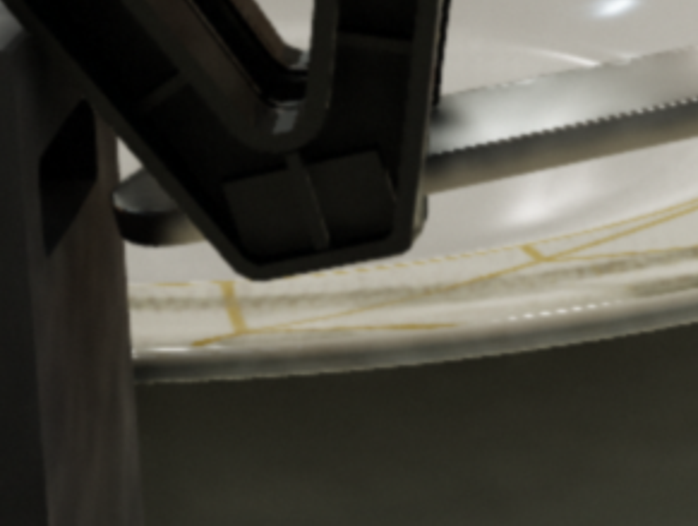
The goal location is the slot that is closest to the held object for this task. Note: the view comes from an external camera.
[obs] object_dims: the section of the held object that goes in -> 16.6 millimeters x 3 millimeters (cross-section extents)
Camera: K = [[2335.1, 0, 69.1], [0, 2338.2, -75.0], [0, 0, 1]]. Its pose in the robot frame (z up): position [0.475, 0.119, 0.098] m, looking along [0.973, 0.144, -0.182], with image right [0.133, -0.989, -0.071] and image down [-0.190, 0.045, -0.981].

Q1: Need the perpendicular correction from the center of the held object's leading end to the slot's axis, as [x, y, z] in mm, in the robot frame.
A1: [-1.9, 0.1, 3.8]
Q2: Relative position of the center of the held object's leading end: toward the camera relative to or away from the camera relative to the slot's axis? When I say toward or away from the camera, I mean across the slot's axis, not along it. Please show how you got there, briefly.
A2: Leading end at (116, 208), slot at (69, 169)
Gap along the axis ≈ 3.1 mm
Pushed straight in, it lands at (77, 209)
Its miss has a component of 7.6 px away from the camera
Scale that way ≈ 2.61 px/mm
Offset = 7.6 / 2.61 = 2.9 mm
Answer: Away
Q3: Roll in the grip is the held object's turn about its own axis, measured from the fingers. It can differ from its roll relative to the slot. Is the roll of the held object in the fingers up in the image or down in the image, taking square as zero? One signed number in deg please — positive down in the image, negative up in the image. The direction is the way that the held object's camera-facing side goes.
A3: -1
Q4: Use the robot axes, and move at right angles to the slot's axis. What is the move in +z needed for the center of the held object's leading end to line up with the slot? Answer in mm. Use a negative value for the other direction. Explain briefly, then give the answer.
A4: Move down in the image ≈ -3.1 mm, along [-0.30, 0.02, -0.95]
Move away from the camera ≈ -2.9 mm, along [0.95, -0.06, -0.30]
z: -3.1 × -0.95 + -2.9 × -0.3 = 3.8 mm
Answer: 3.8
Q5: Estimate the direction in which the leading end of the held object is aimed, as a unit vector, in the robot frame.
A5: [0.07, 0.98, -0.20]
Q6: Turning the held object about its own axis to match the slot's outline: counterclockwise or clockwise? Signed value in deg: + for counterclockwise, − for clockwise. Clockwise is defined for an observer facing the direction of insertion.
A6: -3
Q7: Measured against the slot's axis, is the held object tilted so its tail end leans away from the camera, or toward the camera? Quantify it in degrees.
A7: Toward, 4 degrees
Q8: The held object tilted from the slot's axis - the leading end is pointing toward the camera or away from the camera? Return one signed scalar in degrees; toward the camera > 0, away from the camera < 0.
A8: -4
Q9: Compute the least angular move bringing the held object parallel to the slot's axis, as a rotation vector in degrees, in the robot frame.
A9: [11, -1, 0]
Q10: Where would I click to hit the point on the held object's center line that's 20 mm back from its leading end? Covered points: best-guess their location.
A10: (363, 157)
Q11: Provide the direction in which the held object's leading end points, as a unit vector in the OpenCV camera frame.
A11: [-0.94, 0.23, 0.24]
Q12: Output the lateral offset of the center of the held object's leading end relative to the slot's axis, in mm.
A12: 4.2 mm
